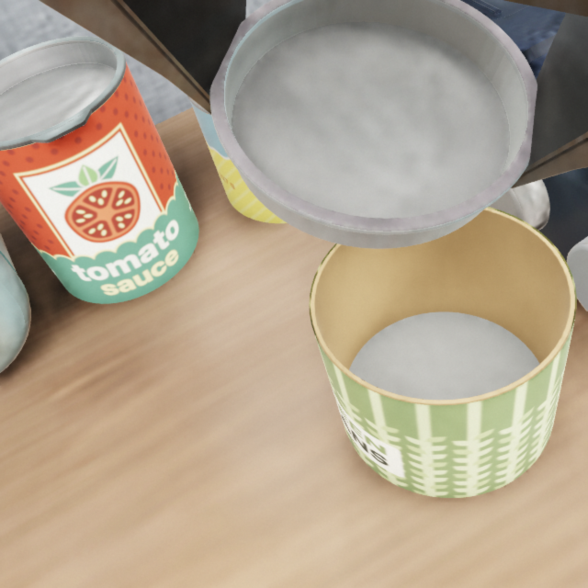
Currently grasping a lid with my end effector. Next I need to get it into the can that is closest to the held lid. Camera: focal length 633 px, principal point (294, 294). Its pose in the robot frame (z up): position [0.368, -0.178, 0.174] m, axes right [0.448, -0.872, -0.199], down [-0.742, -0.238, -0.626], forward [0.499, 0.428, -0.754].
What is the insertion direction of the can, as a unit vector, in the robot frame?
[0.00, 0.00, -1.00]
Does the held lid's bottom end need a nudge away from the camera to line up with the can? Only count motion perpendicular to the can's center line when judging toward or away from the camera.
No
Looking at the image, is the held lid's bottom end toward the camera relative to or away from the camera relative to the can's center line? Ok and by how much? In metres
0.0110 m away
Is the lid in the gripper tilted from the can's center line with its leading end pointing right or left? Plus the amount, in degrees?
13° left
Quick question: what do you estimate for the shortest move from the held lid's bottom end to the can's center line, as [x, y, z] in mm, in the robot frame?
[-5.3, -14.9, 0.0]
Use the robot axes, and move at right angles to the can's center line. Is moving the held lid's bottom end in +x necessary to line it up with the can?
No
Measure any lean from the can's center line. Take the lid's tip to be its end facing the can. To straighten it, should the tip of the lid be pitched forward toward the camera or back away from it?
The tip should be pitched forward toward the camera.
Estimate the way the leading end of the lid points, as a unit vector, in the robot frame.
[0.11, 0.30, -0.95]
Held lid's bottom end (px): (369, 127)
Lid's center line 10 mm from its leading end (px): (375, 92)
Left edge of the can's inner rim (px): (313, 301)
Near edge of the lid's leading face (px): (369, 250)
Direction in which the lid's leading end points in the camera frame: [-0.02, 0.44, 0.90]
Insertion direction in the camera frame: [0.20, 0.63, 0.75]
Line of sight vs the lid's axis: 41°
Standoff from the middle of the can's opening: 0.0421 m
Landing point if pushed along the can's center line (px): (387, 262)
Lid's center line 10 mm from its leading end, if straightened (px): (363, 85)
